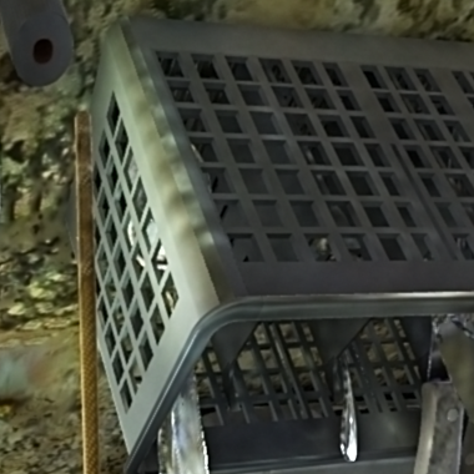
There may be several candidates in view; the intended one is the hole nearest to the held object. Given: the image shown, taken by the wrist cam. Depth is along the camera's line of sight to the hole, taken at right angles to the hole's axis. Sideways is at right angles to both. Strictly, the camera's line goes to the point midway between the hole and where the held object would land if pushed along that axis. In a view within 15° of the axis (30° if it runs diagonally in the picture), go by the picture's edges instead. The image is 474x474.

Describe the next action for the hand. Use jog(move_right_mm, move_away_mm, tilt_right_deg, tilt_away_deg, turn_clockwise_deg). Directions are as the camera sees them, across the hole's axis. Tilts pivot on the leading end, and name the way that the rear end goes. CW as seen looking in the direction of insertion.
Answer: jog(-5.9, -10.7, 13, -3, 0)

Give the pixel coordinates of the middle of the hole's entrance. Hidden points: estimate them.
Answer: [43, 51]

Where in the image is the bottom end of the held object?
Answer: [82, 116]

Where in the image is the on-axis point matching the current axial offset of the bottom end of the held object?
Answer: [56, 94]

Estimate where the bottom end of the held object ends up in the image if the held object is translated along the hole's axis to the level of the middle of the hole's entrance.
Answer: [69, 74]

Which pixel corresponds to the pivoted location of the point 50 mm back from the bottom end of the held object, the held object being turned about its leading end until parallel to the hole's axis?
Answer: [119, 228]
